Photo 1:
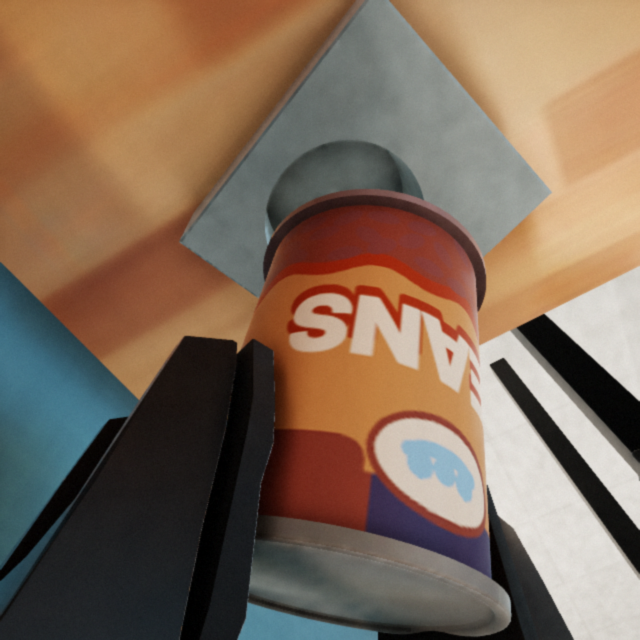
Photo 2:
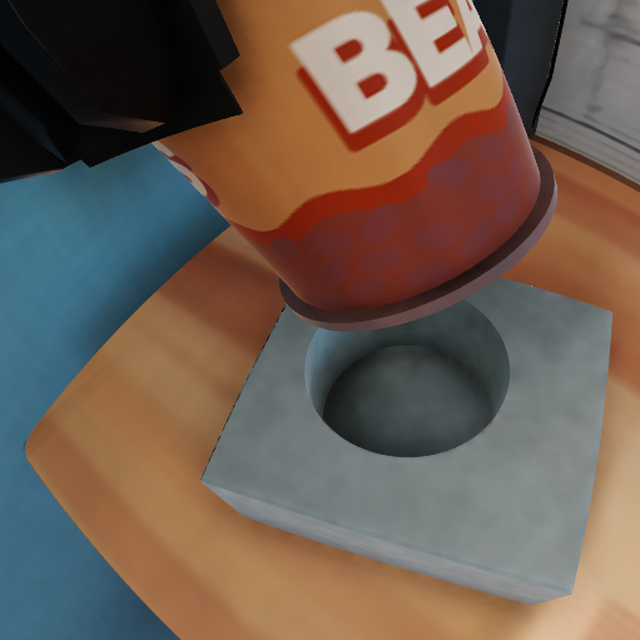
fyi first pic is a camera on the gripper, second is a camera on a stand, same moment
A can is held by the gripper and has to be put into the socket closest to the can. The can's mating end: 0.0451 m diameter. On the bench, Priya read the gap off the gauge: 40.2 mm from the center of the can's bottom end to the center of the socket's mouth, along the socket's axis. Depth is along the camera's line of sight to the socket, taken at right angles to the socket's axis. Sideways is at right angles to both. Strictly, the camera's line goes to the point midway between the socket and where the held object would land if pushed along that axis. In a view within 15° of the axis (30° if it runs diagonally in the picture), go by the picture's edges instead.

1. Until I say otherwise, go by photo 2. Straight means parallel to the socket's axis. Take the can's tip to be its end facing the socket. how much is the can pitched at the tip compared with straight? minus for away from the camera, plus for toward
+5°

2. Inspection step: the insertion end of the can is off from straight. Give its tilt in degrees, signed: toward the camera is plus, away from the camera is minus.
5°

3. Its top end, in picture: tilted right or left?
left

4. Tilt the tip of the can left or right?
Left
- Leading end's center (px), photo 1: (371, 283)
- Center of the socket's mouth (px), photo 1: (346, 225)
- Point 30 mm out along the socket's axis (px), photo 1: (364, 265)
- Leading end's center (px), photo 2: (409, 218)
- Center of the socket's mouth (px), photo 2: (407, 361)
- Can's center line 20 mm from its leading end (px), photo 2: (343, 112)
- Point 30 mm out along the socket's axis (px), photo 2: (408, 265)
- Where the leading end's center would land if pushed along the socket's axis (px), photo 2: (408, 359)
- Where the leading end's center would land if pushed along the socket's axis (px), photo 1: (344, 224)

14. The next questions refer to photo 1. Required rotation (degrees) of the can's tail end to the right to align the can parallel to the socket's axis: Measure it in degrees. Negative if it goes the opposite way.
22

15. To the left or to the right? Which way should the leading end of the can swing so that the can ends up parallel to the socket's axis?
Left

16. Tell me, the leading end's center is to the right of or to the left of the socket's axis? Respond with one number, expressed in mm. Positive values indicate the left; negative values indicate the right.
0.2
